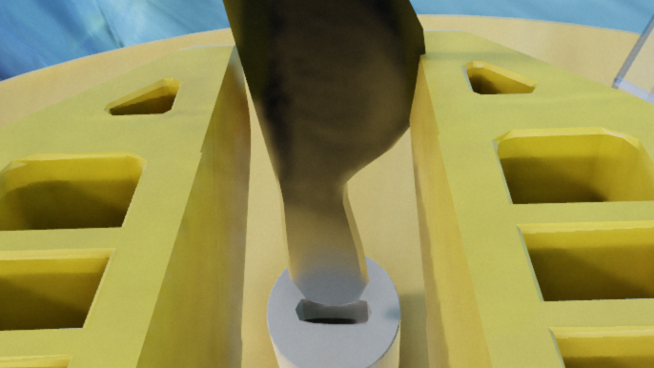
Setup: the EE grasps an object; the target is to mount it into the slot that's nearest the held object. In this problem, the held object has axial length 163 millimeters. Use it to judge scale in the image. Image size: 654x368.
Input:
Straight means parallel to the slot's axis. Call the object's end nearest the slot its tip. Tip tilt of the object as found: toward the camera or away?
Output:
As found, the tip is tilted 9° away from the camera.
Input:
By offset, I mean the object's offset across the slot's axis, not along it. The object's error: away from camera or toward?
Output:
Toward the camera.
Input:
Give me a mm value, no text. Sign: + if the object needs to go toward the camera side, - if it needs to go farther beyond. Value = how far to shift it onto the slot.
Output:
-2.1
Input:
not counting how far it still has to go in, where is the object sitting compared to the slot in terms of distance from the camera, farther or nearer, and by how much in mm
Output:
nearer, 2.1 mm
